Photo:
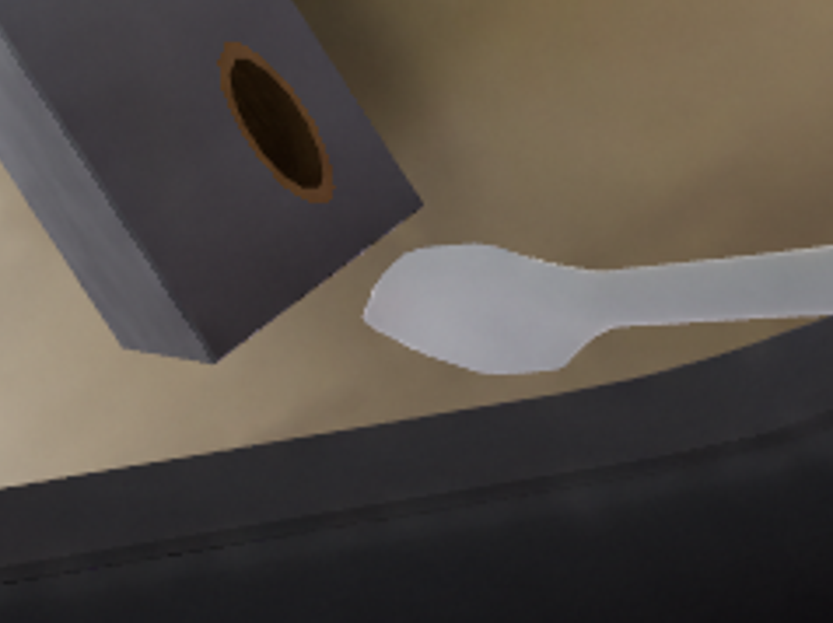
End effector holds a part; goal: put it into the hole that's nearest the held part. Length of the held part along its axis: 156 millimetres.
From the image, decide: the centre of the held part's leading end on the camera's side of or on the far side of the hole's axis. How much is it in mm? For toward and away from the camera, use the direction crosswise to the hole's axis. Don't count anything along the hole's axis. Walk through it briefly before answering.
Leading end at (365, 319), hole at (276, 124)
Gap along the axis ≈ 22.9 mm
Pushed straight in, it lands at (243, 307)
Its miss has a component of 35.0 px towards the camera
Scale that way ≈ 15.7 px/mm
Offset = 35.0 / 15.7 = 2.2 mm
Final answer: camera's side, 2.2 mm
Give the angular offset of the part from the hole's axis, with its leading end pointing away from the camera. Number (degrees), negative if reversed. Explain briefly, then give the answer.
If it were straight, the part would be seen about 19° from end-on
It's seen about 32° from end-on
Its tail end leans 32 - 19 = 13° away from the camera, so its leading end points towards the camera
Final answer: -13
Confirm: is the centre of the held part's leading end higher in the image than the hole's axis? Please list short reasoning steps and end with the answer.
Leading end at (365, 319), hole at (276, 124)
Gap along the axis ≈ 22.9 mm
Pushed straight in, it lands at (243, 307)
Its miss has a component of 182.8 px down in the image
Scale that way ≈ 16.64 px/mm
Offset = 182.8 / 16.64 = 11.0 mm
Final answer: no
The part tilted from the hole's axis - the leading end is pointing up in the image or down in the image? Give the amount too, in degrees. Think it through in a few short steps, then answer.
Leading end at (365, 319)
30 mm back along its center line: (733, 286)
If it were straight, that would be at (600, 341)
The difference has a component of 49.3 px up in the image
At about 24.48 px/mm, that's 49.3 / 24.48 = 2.0 mm
Its tail end leans asin(2.0 / 30) = 4° that way, so its leading end points down in the image
Final answer: down, 4°
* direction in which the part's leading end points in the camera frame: [-0.53, 0.24, 0.81]
